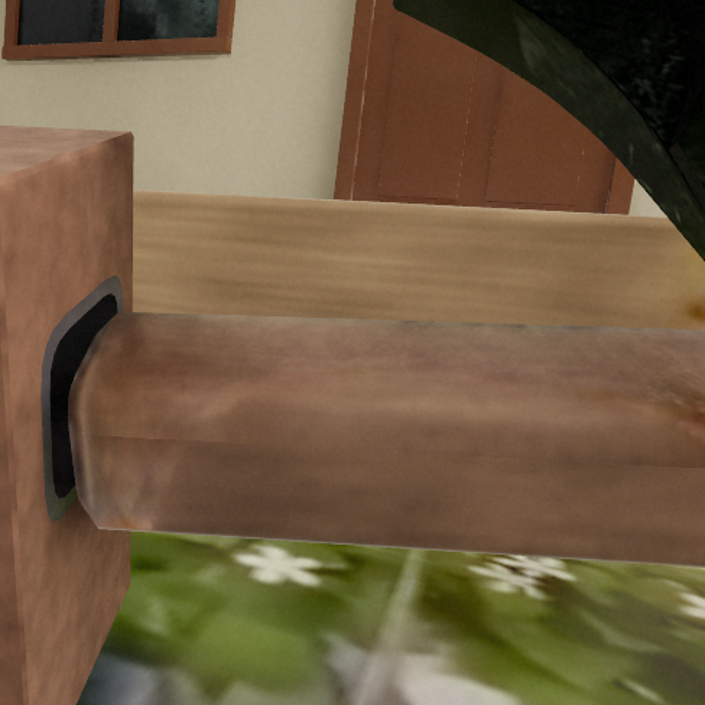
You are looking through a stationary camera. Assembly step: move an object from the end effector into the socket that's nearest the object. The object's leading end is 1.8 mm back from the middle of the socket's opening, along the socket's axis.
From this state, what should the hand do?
Tilt the object's back end 6 deg toward the bottom of the picture and 4 deg toward the viewer, pivoting on its leading end. Turn it 5 deg clockwise, as seen from its back end. Shift the object 0.35 cm toward the top of the picture and 0.23 cm away from the viewer. Then slide it straight in.
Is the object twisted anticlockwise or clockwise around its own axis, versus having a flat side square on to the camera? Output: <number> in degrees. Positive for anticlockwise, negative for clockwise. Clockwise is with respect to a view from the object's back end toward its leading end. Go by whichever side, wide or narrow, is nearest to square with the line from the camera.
33
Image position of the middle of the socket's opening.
[88, 390]
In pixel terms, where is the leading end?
[91, 413]
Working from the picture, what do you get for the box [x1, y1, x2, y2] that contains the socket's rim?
[50, 295, 118, 499]
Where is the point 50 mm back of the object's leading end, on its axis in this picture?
[431, 426]
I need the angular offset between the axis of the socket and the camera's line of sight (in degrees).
72 deg
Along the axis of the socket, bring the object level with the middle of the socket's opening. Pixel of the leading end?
[80, 412]
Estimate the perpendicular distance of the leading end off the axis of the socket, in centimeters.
0.42 cm
